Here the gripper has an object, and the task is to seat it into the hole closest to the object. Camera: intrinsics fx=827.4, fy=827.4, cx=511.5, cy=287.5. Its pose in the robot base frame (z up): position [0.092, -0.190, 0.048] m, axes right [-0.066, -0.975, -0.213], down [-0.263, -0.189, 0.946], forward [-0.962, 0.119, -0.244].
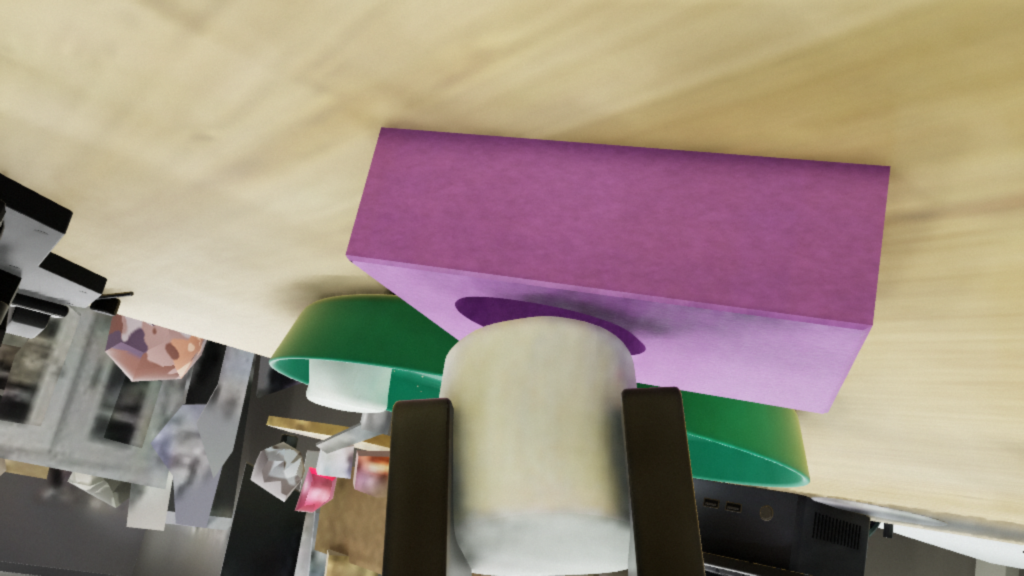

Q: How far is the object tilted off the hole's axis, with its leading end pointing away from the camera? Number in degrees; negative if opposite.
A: 19
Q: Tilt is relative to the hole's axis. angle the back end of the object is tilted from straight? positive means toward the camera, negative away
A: +19°
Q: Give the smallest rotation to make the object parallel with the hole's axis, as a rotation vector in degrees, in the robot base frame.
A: [-13, -18, 0]
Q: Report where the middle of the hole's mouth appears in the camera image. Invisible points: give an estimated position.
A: (548, 328)
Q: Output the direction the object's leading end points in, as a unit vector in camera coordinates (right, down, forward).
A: [0.00, -0.84, 0.55]
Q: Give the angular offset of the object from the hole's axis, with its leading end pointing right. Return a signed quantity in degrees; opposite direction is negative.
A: -12
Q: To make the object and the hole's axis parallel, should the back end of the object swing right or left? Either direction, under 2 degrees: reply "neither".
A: left
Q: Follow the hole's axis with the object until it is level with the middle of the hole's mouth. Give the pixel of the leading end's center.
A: (549, 316)
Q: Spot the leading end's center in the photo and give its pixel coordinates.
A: (540, 357)
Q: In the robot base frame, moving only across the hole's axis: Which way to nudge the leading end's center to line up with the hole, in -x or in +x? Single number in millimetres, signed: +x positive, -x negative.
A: -9.0
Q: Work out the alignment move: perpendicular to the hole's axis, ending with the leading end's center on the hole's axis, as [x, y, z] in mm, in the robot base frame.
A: [-9.0, 0.5, 0.0]
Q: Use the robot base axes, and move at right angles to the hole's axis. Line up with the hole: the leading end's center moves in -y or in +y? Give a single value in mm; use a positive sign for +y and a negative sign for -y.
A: 0.5
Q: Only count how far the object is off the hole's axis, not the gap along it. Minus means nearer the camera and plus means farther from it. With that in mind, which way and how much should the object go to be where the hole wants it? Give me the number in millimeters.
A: +9.0 mm
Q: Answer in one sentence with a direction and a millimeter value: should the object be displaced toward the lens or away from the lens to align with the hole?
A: It should be displaced 9.0 mm away from the lens.
